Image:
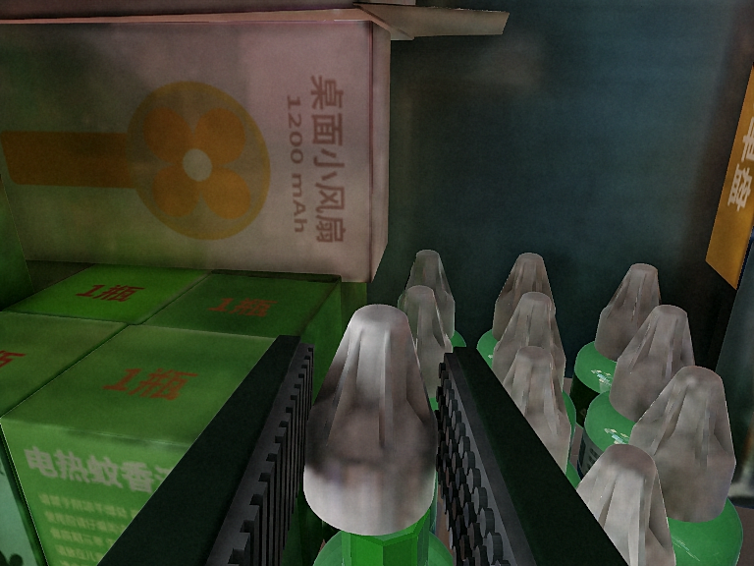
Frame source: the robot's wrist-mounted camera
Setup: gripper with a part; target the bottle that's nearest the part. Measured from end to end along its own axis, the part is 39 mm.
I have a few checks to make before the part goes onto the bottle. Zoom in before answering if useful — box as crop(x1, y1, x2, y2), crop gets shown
crop(160, 146, 580, 566)
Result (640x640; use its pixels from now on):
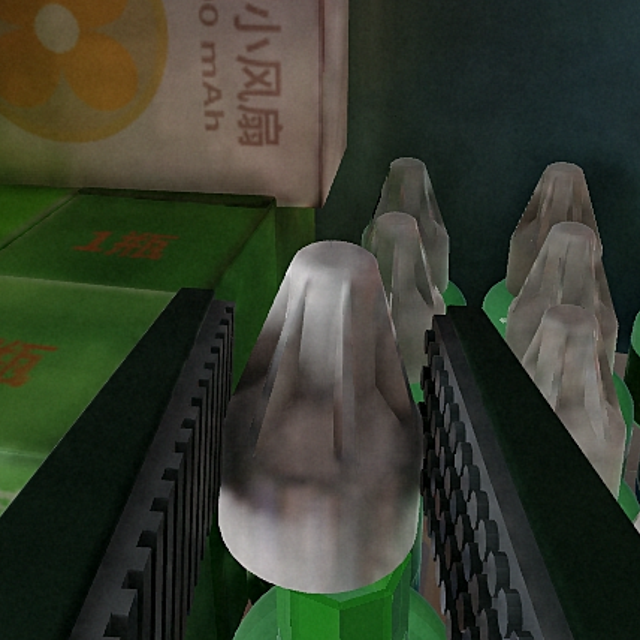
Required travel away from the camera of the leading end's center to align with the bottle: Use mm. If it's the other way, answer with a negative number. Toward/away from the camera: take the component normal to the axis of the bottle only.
10.9
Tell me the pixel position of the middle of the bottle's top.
(343, 552)
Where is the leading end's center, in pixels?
(318, 514)
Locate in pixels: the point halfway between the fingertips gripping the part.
(325, 387)
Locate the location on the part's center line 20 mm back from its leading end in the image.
(326, 390)
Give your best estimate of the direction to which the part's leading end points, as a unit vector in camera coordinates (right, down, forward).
[-0.06, 0.93, 0.37]
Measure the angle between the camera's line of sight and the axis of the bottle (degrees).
44
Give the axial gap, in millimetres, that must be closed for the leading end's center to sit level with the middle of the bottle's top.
18.2 mm
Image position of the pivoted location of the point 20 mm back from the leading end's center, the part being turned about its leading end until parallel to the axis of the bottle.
(316, 391)
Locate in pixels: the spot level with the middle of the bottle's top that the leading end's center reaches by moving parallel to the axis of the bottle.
(319, 611)
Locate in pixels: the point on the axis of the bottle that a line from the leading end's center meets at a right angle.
(343, 460)
